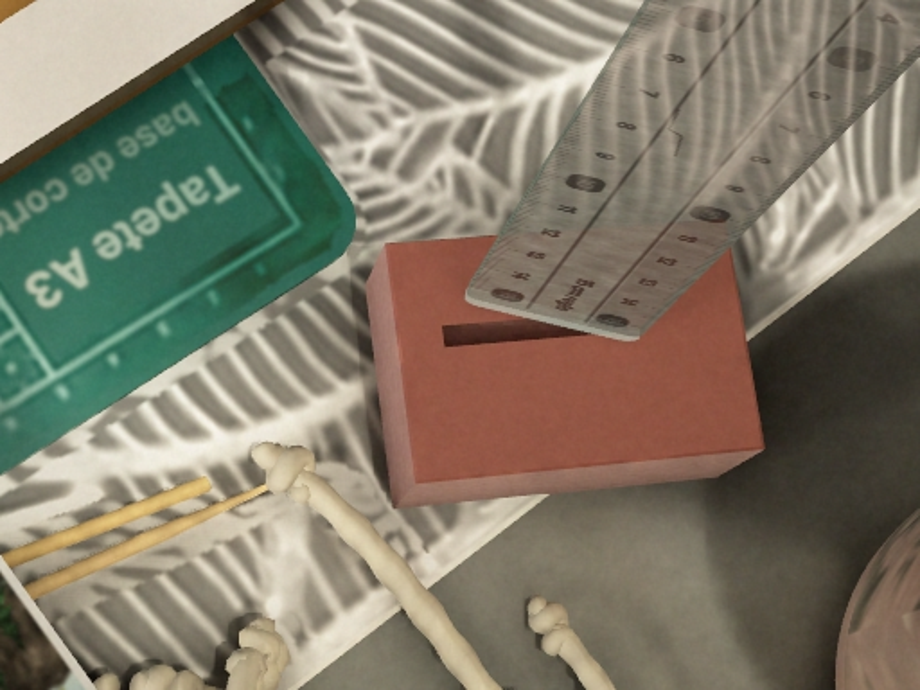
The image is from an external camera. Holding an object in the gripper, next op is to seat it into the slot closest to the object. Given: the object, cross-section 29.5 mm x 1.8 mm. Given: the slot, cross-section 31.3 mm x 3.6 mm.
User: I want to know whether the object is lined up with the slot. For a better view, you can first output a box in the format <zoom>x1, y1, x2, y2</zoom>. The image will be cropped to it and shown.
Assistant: <zoom>360, 0, 760, 400</zoom>
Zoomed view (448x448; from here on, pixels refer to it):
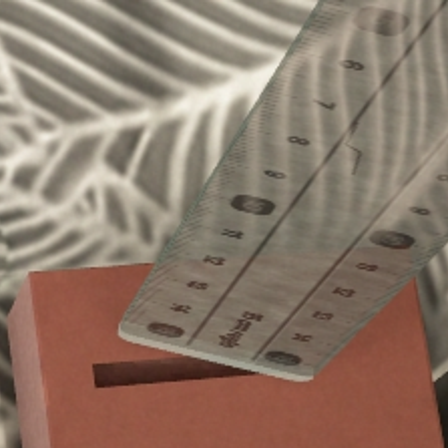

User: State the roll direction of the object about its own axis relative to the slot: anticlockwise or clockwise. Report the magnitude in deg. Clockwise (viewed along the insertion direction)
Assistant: 19° clockwise

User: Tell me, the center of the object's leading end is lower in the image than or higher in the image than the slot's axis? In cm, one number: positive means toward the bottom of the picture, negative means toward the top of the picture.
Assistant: -0.12

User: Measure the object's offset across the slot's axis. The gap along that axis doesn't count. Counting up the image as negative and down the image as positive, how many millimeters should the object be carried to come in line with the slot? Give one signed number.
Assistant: +1.2 mm
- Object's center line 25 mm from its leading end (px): (254, 303)
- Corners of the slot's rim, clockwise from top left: (92, 364), (296, 347), (300, 370), (95, 388)
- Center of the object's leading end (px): (212, 355)
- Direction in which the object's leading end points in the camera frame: [-0.18, 0.27, 0.95]

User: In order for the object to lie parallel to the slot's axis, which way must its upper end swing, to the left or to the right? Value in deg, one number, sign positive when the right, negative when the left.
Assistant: 0

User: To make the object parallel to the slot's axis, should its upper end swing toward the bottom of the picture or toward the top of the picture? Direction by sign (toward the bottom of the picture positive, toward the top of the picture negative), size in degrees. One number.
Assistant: 1

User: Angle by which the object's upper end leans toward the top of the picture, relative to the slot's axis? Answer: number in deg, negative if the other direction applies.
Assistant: 1
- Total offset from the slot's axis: 0.20 cm
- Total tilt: 1°
